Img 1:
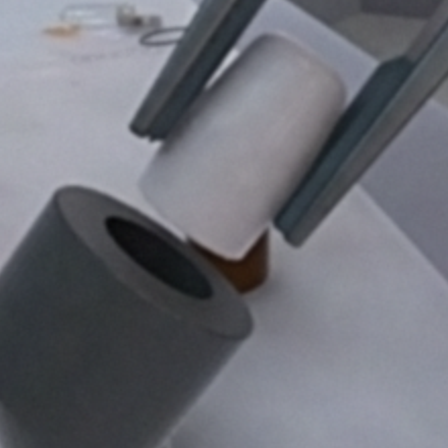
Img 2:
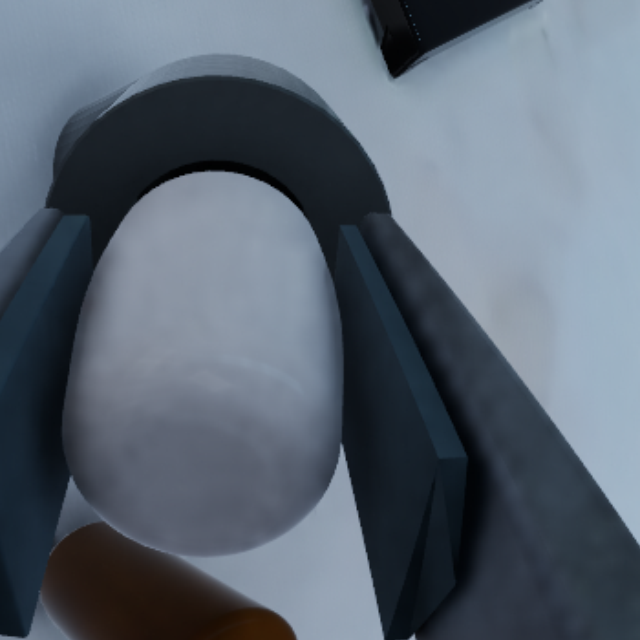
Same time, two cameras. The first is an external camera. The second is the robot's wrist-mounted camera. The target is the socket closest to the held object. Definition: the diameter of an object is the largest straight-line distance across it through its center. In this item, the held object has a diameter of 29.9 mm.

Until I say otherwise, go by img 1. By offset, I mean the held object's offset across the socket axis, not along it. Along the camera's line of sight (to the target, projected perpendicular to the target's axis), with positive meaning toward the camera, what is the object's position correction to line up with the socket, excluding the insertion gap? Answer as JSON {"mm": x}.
{"mm": -2}
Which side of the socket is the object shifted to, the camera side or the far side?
The camera side, 2 mm.
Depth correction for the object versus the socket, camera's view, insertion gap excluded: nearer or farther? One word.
farther
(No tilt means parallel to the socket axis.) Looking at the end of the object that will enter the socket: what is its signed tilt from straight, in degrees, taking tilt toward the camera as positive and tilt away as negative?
-2°
